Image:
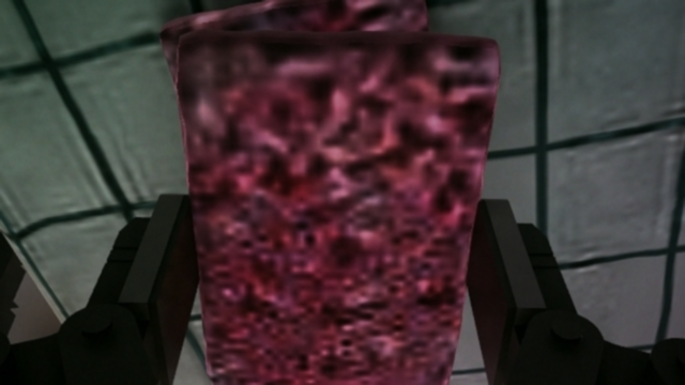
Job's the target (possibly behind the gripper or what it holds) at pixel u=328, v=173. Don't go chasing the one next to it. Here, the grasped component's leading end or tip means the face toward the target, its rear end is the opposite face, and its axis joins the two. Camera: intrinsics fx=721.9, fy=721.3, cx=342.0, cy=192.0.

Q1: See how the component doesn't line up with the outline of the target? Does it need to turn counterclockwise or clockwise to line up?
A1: counterclockwise
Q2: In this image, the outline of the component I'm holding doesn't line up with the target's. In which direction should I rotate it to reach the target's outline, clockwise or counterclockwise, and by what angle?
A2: Counterclockwise, 12°.
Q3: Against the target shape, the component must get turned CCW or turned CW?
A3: CCW
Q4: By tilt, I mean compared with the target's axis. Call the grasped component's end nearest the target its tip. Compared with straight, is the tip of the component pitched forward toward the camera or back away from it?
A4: The tip is pitched back away from the camera.
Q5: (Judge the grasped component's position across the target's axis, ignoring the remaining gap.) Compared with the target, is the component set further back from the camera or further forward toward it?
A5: Further forward
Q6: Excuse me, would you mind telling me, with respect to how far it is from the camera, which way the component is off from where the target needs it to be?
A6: Too near the camera
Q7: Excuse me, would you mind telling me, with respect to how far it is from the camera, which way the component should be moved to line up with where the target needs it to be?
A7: Farther from the camera
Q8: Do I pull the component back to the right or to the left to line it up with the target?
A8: left
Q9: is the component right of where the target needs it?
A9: yes
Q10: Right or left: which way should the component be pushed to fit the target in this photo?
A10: It should be pushed to the left.
